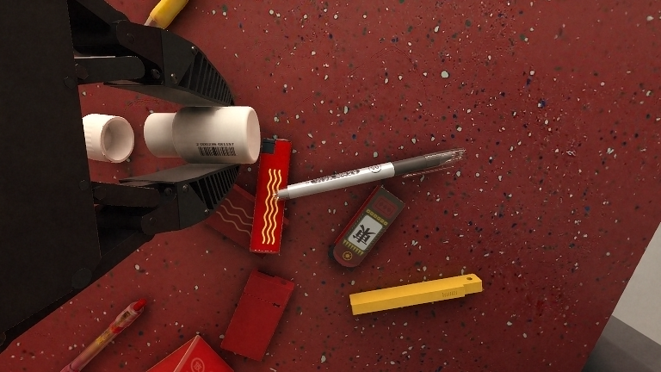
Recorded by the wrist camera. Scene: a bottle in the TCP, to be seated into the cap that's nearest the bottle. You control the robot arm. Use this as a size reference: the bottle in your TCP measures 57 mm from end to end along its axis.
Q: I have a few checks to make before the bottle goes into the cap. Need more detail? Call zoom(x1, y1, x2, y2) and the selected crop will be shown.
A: zoom(0, 0, 290, 290)
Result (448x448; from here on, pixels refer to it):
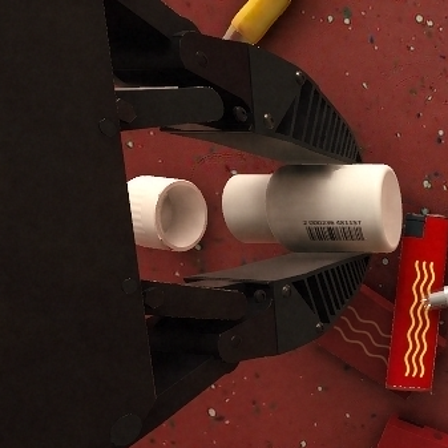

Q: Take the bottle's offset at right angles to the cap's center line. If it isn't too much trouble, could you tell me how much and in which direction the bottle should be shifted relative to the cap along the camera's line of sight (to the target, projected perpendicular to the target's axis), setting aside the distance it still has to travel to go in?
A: 16.1 mm away from the camera

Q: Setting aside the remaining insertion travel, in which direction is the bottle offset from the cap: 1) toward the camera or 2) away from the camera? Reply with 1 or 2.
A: 1

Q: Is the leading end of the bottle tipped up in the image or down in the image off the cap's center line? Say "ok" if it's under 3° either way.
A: down

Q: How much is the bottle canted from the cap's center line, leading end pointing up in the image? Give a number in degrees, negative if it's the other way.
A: -7

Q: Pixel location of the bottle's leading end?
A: (244, 209)

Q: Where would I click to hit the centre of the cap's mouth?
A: (183, 216)

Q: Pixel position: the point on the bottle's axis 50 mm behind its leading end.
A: (373, 209)

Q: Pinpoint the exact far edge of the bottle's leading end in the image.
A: (264, 212)

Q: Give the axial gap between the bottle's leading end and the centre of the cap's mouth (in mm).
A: 34.7 mm

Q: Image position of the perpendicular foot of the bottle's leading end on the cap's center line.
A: (266, 226)
